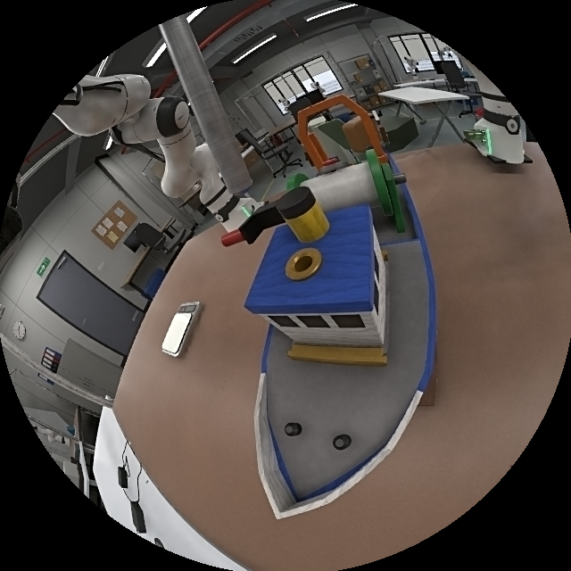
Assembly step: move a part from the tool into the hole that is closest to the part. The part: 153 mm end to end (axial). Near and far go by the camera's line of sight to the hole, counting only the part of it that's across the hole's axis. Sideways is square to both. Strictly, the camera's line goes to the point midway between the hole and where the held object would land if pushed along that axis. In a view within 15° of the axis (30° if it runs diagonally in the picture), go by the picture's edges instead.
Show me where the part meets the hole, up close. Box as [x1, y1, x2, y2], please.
[110, 100, 350, 340]
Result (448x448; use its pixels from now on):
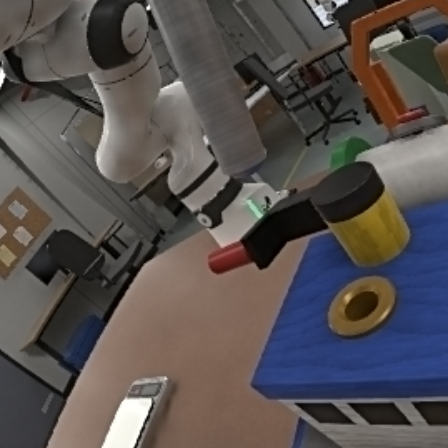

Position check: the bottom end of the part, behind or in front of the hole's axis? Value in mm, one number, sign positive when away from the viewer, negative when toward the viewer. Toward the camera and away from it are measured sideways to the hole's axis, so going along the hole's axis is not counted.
+0.6

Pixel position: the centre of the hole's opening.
(359, 302)

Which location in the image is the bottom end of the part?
(248, 172)

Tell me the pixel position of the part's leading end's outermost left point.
(228, 181)

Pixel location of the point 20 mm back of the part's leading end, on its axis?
(204, 67)

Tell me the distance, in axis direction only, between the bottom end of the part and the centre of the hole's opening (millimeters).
37.5

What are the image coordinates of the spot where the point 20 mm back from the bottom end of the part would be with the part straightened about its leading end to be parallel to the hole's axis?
(175, 85)

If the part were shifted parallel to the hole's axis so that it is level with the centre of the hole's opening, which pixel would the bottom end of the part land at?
(353, 305)
